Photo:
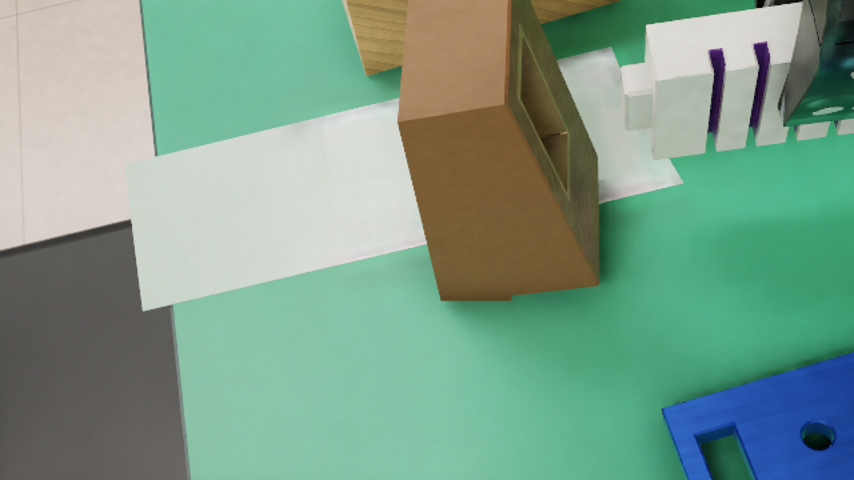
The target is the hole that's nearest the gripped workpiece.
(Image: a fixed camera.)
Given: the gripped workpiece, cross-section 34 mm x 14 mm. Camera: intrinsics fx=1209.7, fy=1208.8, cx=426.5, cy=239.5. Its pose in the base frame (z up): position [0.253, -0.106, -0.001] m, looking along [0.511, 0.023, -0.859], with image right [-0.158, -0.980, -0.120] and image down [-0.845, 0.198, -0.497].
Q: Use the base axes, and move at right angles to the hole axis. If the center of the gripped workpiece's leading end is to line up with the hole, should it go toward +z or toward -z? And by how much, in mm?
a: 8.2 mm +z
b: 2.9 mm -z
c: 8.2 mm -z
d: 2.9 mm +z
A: a
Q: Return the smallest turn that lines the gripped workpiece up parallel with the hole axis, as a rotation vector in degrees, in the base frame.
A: [-11, 1, -7]
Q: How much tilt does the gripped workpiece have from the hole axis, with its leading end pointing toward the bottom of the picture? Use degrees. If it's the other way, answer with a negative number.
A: -1
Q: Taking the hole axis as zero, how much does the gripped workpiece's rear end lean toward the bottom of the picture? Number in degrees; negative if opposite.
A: 1
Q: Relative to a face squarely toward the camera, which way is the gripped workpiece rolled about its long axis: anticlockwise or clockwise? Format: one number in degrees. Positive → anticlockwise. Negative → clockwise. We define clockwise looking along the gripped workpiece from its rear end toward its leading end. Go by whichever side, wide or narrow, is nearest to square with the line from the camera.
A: -32
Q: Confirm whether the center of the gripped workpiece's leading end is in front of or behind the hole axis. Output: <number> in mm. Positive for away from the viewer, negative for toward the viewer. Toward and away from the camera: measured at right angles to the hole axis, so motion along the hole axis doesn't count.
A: 11.3
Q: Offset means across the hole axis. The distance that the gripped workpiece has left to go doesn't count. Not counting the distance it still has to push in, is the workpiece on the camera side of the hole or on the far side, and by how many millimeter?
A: On the far side, 11.3 mm.
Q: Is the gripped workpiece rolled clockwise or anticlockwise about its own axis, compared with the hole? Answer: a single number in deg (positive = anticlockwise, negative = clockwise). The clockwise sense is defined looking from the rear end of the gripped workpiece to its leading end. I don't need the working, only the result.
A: 5
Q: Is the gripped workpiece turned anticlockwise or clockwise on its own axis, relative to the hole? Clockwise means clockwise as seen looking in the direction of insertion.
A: anticlockwise
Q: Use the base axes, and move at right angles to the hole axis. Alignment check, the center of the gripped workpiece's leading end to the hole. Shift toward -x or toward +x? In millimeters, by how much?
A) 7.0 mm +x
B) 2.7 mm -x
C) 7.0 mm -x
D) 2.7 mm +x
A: C
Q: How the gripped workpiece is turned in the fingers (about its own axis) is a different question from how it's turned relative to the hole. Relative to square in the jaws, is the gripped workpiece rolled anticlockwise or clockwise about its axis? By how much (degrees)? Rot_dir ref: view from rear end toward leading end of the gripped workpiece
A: anticlockwise, 8 degrees
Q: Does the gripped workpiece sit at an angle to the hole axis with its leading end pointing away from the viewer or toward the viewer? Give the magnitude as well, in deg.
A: toward, 13 degrees
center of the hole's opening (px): (545, 116)
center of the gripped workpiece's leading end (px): (622, 99)
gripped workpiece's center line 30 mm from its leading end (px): (761, 79)
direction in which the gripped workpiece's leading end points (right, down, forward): [-0.99, 0.13, 0.10]
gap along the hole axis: 15.1 mm
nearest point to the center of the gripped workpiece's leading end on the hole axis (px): (614, 105)
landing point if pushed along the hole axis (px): (556, 110)
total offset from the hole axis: 11.4 mm
